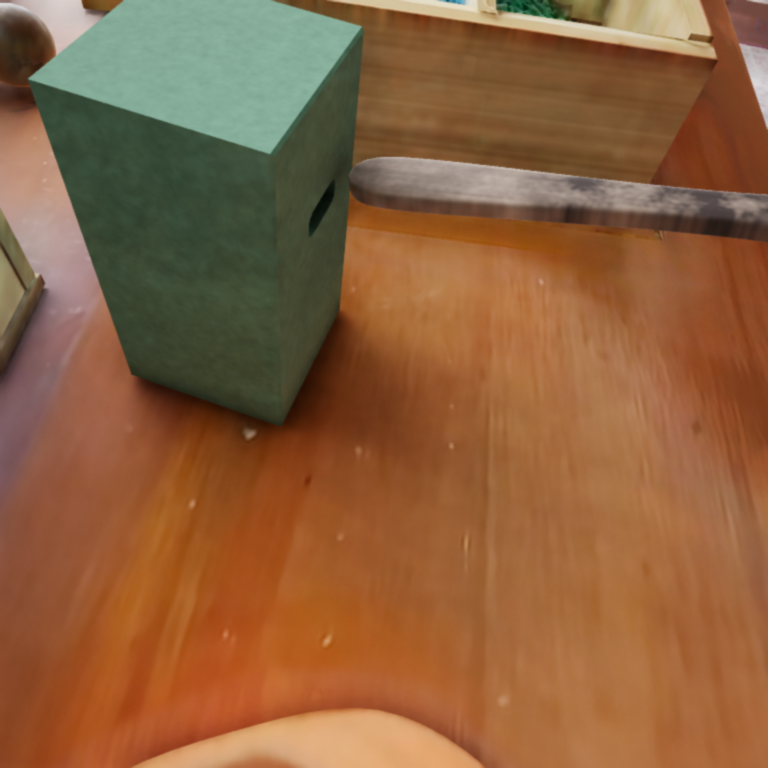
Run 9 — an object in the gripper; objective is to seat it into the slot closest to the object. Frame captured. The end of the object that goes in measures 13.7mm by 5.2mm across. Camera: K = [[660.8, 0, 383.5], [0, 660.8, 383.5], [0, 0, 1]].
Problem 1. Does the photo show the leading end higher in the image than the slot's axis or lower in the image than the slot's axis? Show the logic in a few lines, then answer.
Leading end at [351, 178], slot at [322, 207]
Gap along the axis ≈ 3.2 mm
Pushed straight in, it lands at [337, 174]
Its miss has a component of 36.5 px toward the top of the picture
Scale that way ≈ 4.83 px/mm
Offset = 36.5 / 4.83 = 7.6 mm
=> Higher
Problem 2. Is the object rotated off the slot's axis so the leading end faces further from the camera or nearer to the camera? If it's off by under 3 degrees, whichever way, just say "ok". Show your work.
If it were straight, the object would be seen about 77° from end-on
It's seen about 69° from end-on
Its tail end leans 77 - 69 = 8° nearer to the camera, so its leading end points further from the camera
=> Further
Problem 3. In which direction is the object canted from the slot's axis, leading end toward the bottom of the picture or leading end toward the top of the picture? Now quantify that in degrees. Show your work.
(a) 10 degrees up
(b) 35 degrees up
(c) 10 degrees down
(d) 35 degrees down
Leading end at [351, 178]
50 mm back along its center line: [590, 201]
If it were straight, that would be at [576, 248]
The difference has a component of 46.5 px toward the top of the picture
At about 5.2 px/mm, that's 46.5 / 5.2 = 8.9 mm
Its tail end leans asin(8.9 / 50) = 10° that way, so its leading end points toward the bottom of the picture
=> c
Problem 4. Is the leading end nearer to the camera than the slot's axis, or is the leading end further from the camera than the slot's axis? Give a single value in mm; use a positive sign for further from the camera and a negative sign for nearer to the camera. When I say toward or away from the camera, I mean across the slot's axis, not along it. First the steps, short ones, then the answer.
Leading end at [351, 178], slot at [322, 207]
Gap along the axis ≈ 3.2 mm
Pushed straight in, it lands at [337, 174]
Its miss has a component of 6.1 px further from the camera
Scale that way ≈ 1.18 px/mm
Offset = 6.1 / 1.18 = 5.2 mm
=> +5.2
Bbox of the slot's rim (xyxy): [308, 178, 335, 237]
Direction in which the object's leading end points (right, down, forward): [-0.94, -0.18, 0.28]
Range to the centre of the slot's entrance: 14.5 cm
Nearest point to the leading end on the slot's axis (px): [336, 212]
